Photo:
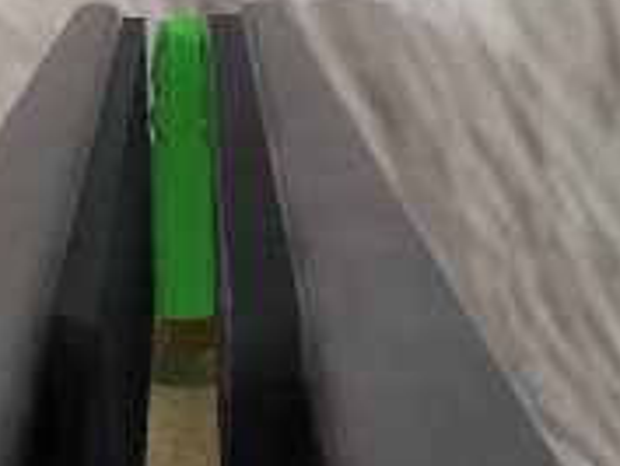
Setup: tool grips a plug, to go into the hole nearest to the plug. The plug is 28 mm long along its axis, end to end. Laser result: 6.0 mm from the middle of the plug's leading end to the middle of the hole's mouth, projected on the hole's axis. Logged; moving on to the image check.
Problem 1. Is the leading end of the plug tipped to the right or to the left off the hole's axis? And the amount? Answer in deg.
left, 1 deg
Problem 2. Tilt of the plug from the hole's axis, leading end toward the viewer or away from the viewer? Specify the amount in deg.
toward, 23 deg
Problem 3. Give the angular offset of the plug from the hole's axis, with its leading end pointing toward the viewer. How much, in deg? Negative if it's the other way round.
+23
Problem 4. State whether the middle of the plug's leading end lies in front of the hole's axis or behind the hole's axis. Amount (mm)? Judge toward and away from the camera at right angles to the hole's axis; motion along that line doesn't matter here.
in front, 4.2 mm
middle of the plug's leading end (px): (187,310)
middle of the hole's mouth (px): (190,330)
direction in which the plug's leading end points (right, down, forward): [0.02, 0.99, 0.16]
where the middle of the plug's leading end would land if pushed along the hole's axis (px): (189,356)
